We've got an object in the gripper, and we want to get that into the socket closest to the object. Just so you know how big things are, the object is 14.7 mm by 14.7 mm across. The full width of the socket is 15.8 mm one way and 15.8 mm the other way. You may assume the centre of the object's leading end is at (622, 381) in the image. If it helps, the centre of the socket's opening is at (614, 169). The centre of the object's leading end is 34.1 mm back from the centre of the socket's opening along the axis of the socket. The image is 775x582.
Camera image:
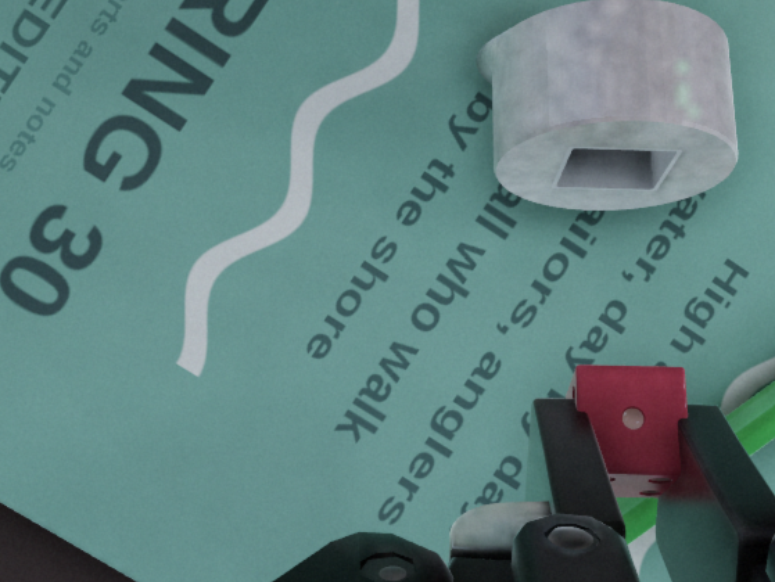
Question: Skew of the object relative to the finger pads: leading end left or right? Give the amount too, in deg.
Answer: 0°
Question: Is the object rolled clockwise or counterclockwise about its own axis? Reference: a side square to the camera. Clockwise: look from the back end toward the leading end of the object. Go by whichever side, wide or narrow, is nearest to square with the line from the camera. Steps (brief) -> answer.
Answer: Across its leading end, its midline runs from (570, 380) to (675, 382)
Square to the camera, that would run from (569, 382) to (675, 379)
So it's rolled about 9° clockwise
So: clockwise
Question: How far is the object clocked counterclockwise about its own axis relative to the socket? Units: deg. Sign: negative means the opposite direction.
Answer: 3
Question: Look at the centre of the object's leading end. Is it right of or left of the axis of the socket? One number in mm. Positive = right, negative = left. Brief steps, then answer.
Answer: Leading end at (622, 381), socket at (614, 169)
Gap along the axis ≈ 34.1 mm
Pushed straight in, it lands at (611, 156)
Its miss has a component of 2.8 px left
Scale that way ≈ 6.63 px/mm
Offset = 2.8 / 6.63 = 0.4 mm
So: -0.4
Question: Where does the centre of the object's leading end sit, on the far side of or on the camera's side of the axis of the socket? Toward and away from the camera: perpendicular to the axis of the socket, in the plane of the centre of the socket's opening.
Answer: camera's side
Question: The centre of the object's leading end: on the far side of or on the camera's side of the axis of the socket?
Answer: camera's side
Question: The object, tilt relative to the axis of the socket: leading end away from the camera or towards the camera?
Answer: away
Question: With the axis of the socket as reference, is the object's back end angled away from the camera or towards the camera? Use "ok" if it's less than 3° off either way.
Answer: towards
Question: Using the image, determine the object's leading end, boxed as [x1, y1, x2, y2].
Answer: [564, 363, 685, 397]
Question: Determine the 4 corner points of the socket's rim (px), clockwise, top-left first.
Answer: (572, 148), (677, 151), (652, 189), (555, 186)
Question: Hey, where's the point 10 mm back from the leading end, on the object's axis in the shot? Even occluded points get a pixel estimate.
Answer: (625, 451)
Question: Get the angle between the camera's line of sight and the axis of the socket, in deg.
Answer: 68°
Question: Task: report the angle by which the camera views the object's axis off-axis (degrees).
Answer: 73°
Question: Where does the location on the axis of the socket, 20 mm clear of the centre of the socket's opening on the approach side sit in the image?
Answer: (621, 294)
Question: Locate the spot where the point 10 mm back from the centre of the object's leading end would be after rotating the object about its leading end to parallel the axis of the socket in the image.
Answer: (626, 453)
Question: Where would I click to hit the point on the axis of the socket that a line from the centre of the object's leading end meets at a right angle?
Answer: (625, 388)
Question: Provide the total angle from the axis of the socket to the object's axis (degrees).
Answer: 6°
